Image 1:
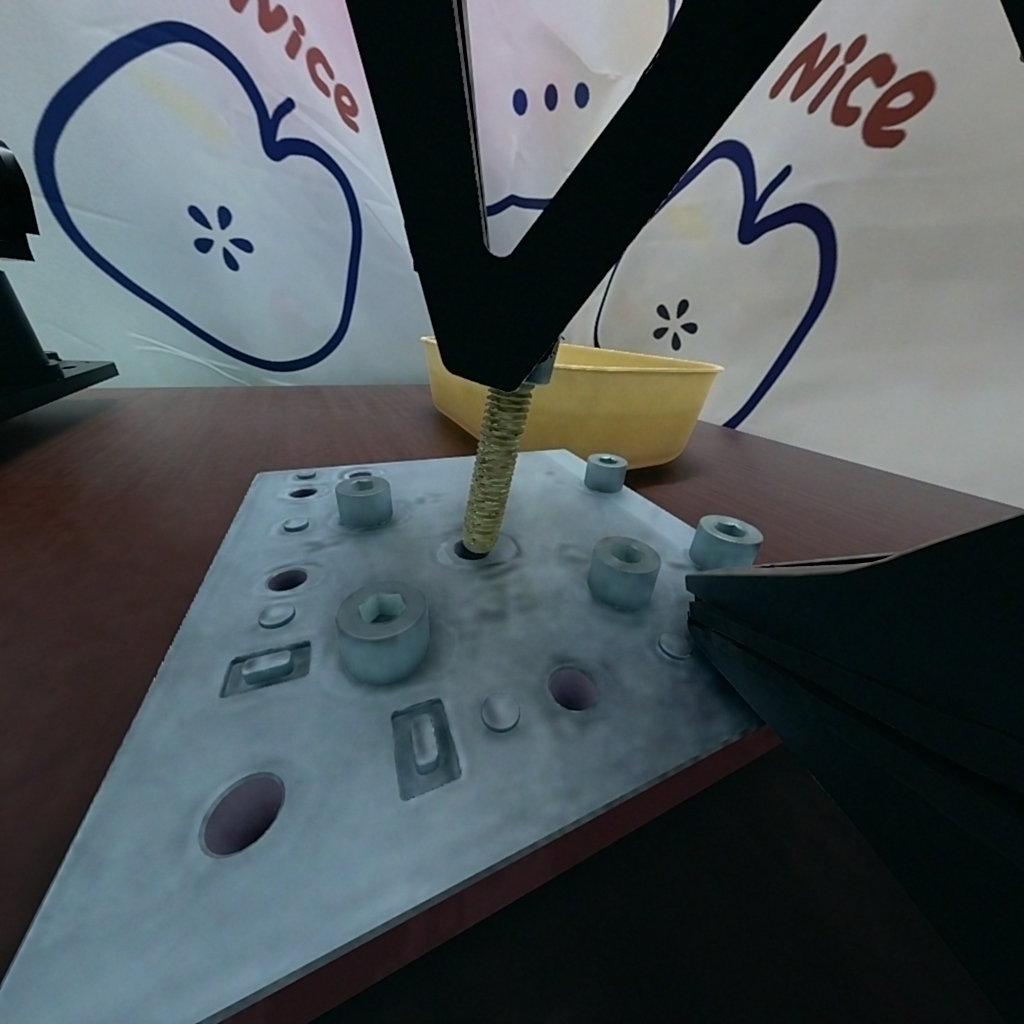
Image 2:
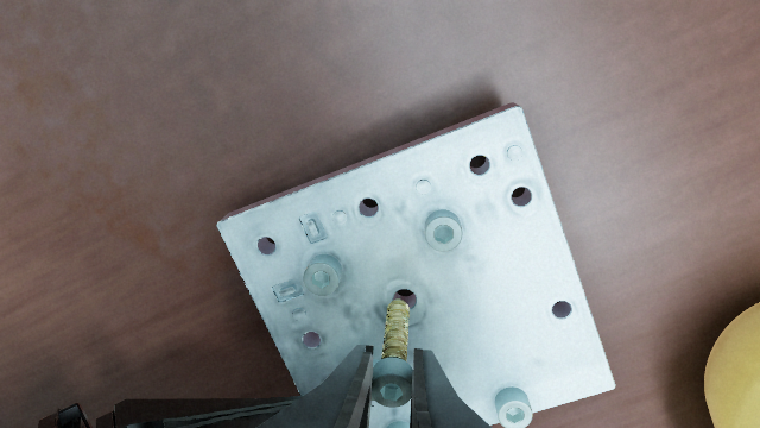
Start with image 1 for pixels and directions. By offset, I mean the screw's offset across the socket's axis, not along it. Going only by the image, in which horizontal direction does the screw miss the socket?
Rightward
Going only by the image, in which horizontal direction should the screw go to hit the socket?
Leftward
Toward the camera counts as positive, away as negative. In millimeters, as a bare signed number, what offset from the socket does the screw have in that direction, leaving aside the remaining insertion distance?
2.3
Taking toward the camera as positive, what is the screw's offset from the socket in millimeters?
2.3 mm
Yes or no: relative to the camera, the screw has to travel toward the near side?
No
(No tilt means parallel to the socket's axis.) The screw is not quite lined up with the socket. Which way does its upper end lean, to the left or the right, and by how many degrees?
To the right, 9°
